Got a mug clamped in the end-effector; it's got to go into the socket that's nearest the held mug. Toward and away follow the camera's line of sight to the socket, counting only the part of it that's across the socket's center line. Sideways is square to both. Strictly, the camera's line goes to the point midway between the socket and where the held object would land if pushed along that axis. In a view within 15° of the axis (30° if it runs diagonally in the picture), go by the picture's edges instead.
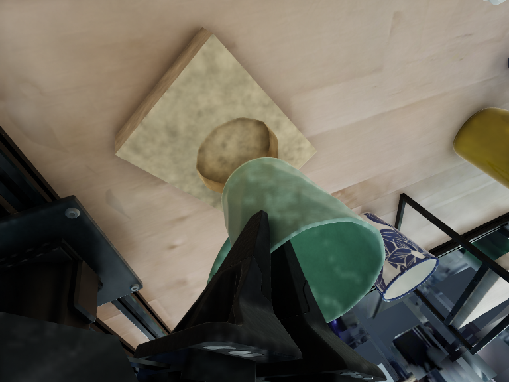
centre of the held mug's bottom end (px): x=261, y=193
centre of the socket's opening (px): x=239, y=159
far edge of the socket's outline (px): x=257, y=186
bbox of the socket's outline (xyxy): [196, 117, 278, 194]
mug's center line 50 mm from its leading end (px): x=283, y=228
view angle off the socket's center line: 36.4 degrees
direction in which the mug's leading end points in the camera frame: [-0.29, -0.48, 0.83]
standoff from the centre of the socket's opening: 19.8 mm
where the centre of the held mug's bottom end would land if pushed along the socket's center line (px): x=252, y=181
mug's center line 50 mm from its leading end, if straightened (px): x=288, y=234
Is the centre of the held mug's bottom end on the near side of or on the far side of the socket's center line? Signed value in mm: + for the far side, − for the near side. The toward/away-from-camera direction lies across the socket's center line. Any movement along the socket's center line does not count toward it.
+28.4
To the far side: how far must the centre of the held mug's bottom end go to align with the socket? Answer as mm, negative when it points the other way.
-28.4
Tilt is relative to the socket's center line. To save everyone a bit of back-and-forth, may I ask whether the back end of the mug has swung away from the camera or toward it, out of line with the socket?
Toward
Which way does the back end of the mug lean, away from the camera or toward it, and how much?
Toward the camera, 10.0 degrees.
